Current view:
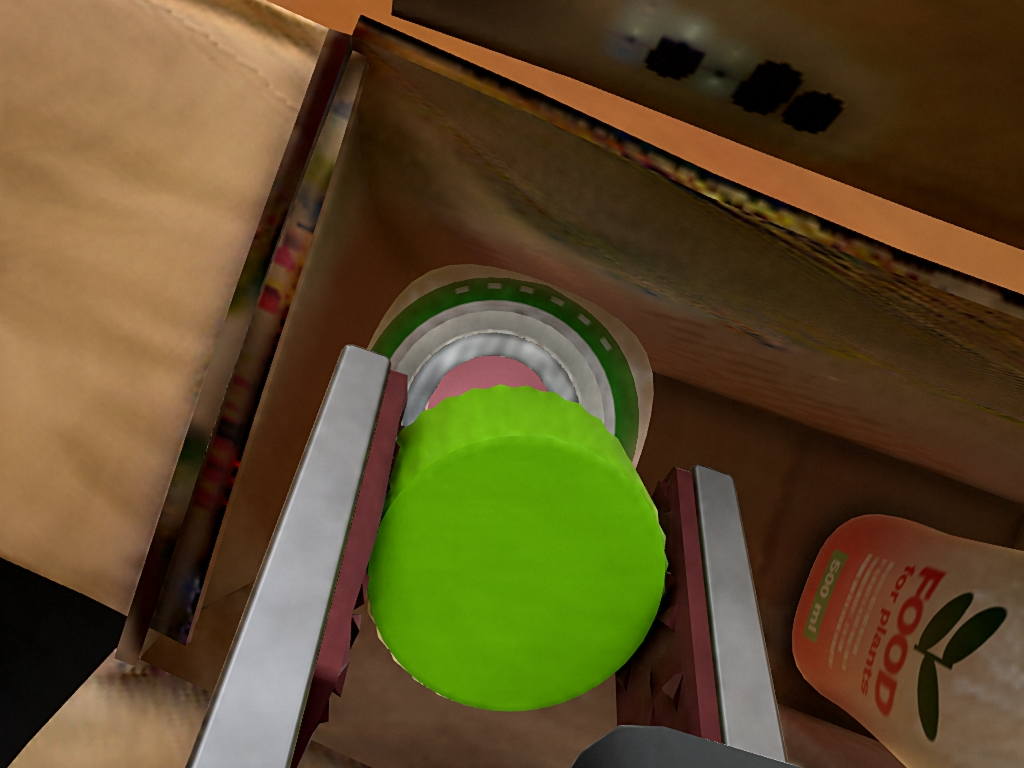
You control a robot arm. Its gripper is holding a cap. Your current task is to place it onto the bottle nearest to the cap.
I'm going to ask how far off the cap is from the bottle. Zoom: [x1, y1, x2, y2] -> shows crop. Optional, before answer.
[260, 190, 790, 720]
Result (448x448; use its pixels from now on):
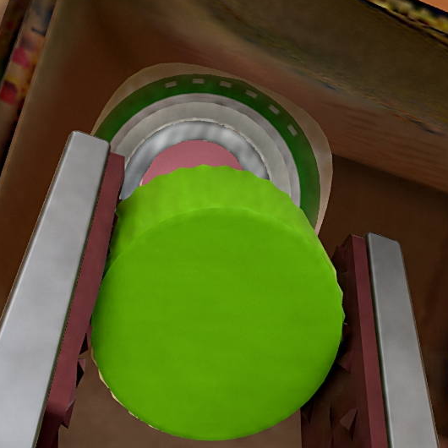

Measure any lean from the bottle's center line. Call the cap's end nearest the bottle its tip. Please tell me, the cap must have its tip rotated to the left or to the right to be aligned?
To the right.

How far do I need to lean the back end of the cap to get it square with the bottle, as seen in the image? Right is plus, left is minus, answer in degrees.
-5.1°

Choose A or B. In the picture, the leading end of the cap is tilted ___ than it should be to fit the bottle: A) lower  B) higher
B

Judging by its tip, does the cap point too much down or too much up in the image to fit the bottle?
up

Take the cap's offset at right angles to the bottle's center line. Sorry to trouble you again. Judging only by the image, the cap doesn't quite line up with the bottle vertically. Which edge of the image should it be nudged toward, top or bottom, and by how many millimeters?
Top, 10.9 mm

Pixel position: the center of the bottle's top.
[196, 195]

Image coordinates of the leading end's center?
[206, 277]

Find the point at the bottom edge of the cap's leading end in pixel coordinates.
[203, 383]

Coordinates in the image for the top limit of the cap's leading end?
[209, 164]

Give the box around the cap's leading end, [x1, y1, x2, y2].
[89, 164, 320, 383]

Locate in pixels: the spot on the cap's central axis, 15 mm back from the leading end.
[217, 324]

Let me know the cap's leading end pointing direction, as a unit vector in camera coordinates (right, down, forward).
[-0.09, -0.25, 0.96]

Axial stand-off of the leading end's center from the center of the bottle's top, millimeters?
Unclear when looking along the axis: probably 18 to 34 mm. A look from the side would settle it.

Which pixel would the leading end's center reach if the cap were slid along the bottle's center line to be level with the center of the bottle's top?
[207, 261]

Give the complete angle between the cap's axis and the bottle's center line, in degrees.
16.9°
